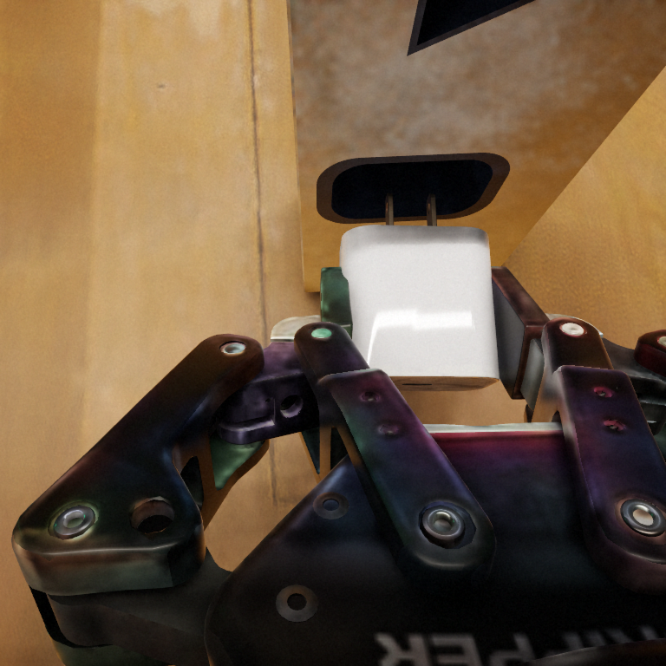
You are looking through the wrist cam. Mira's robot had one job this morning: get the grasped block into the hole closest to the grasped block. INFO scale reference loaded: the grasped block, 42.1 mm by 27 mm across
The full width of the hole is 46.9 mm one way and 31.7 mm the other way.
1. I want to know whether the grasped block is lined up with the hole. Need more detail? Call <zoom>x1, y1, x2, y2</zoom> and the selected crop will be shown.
<zoom>290, 130, 650, 490</zoom>
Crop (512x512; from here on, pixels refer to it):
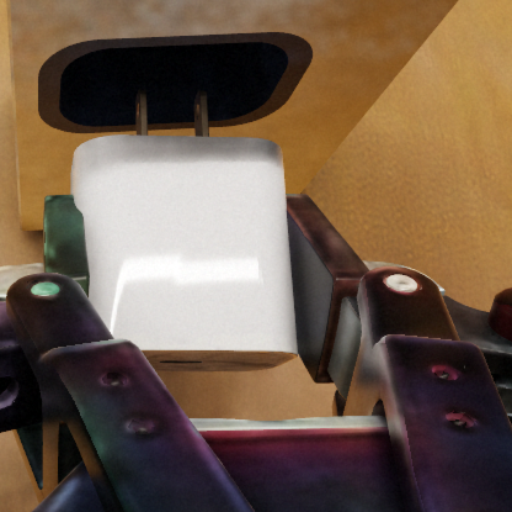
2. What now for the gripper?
Tilt the grasped block's back end 4 degrees to the right, pivoting on its leading end. Then push it straight in.
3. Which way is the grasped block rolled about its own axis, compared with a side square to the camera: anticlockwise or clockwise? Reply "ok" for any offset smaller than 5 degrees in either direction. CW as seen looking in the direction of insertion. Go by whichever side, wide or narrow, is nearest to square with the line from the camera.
clockwise
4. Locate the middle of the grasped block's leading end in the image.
(170, 93)
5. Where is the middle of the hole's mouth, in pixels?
(169, 88)
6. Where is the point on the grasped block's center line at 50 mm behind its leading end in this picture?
(179, 324)
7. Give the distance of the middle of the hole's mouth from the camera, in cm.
17.4 cm
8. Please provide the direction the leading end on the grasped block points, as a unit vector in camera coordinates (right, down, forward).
[0.00, -0.97, 0.24]
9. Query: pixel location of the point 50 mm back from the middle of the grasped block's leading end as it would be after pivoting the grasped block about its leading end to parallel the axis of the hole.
(197, 321)
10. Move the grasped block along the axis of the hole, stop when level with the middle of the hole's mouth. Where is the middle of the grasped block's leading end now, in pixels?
(169, 88)
